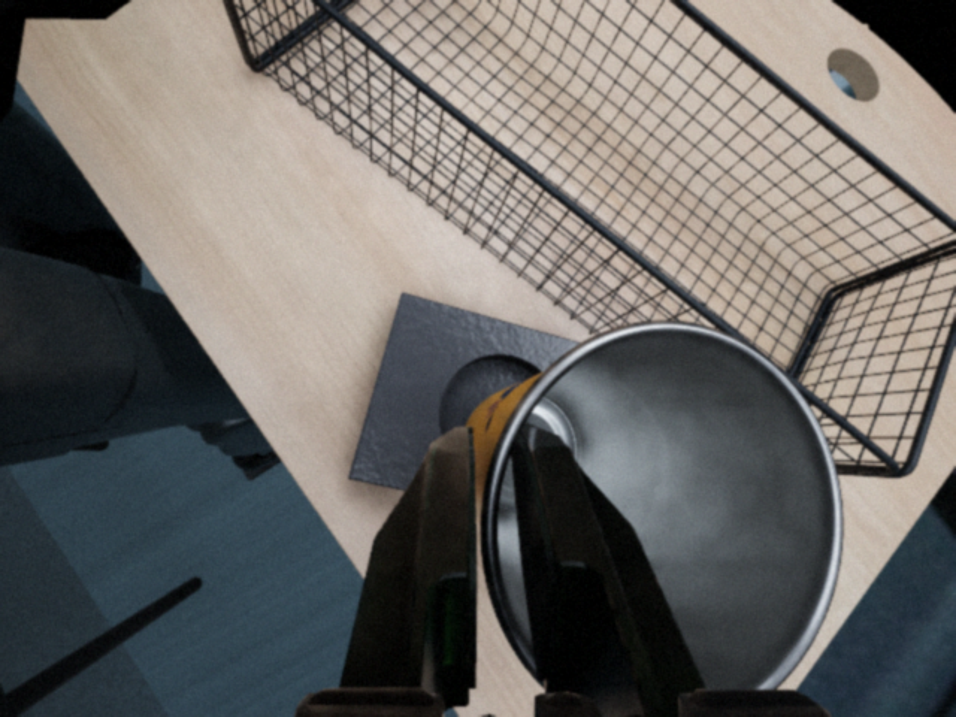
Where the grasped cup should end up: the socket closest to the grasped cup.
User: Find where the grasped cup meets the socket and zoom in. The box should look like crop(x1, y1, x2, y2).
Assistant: crop(330, 220, 770, 660)
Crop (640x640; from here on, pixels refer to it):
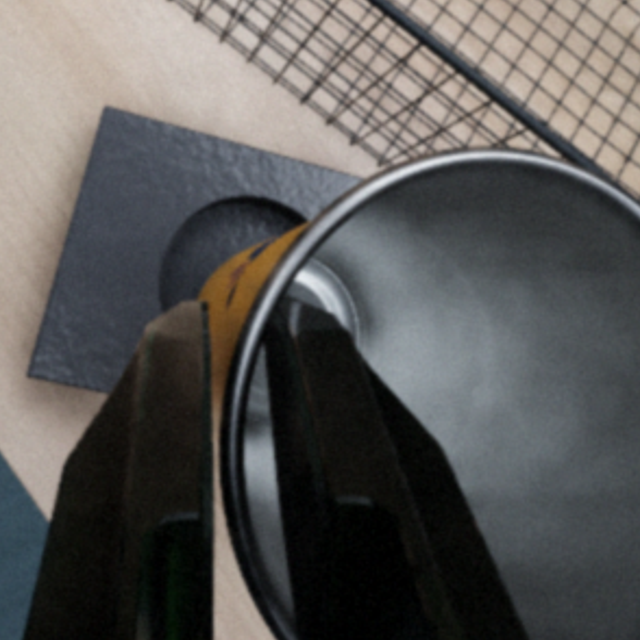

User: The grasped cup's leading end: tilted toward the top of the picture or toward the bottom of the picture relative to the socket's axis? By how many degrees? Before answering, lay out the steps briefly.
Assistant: Leading end at (278, 335)
50 mm back along its center line: (339, 361)
If it were straight, that would be at (339, 332)
The difference has a component of 29.1 px toward the bottom of the picture
At about 4.23 px/mm, that's 29.1 / 4.23 = 6.9 mm
Its rear end leans asin(6.9 / 50) = 8° that way, so its leading end points toward the top of the picture
Answer: Up, 8 degrees

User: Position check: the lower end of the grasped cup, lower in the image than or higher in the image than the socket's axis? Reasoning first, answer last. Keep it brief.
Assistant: Leading end at (278, 335), socket at (251, 286)
Gap along the axis ≈ 4.0 mm
Pushed straight in, it lands at (274, 335)
Its miss has a component of 52.4 px toward the bottom of the picture
Scale that way ≈ 3.08 px/mm
Offset = 52.4 / 3.08 = 17.0 mm
Answer: Lower

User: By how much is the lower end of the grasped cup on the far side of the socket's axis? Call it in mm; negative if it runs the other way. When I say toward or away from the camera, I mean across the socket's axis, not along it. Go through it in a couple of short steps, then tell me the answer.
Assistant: Leading end at (278, 335), socket at (251, 286)
Gap along the axis ≈ 4.0 mm
Pushed straight in, it lands at (274, 335)
Its miss has a component of 12.9 px to the far side
Scale that way ≈ 2.92 px/mm
Offset = 12.9 / 2.92 = 4.4 mm
Answer: 4.4

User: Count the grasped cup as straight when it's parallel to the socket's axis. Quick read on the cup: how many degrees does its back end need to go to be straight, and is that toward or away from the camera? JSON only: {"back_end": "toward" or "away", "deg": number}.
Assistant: {"back_end": "away", "deg": 2}
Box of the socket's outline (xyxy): [158, 195, 339, 382]
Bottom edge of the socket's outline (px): (270, 381)
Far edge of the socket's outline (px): (337, 271)
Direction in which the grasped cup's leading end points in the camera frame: [-0.20, 0.08, 0.98]
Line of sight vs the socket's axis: 16 degrees
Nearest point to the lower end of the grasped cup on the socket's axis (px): (255, 285)
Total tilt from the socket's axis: 8 degrees
